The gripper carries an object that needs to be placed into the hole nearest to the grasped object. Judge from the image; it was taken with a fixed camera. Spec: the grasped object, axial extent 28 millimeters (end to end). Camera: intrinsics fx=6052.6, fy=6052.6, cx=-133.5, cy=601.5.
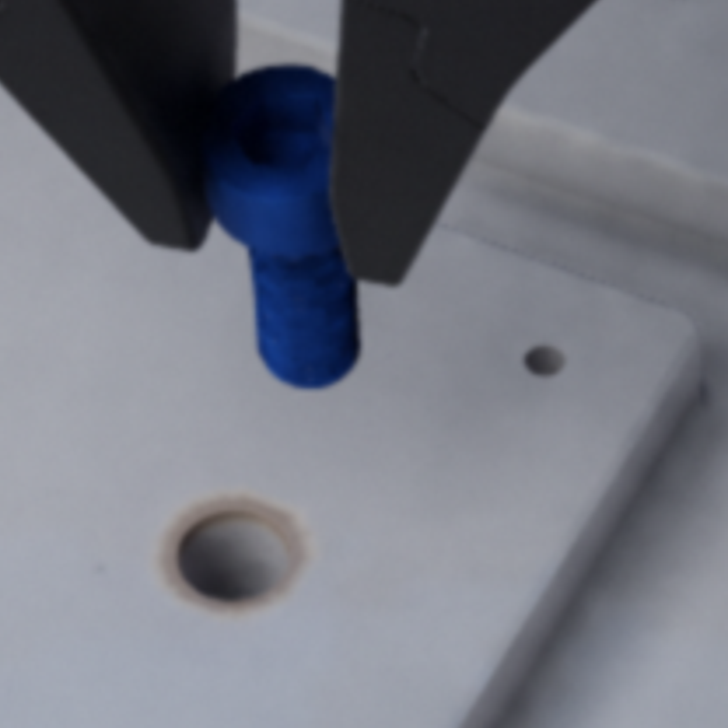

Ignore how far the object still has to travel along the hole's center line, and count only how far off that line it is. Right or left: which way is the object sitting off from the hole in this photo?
right
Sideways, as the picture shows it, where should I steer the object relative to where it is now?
Further left
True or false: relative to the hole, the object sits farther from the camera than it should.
False
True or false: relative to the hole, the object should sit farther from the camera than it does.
True
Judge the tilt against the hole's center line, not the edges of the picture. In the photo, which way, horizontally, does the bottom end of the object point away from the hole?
Right
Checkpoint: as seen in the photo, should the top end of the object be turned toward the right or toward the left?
right
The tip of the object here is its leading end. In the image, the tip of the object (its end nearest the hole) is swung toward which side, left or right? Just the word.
right
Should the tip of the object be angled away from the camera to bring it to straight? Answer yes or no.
no
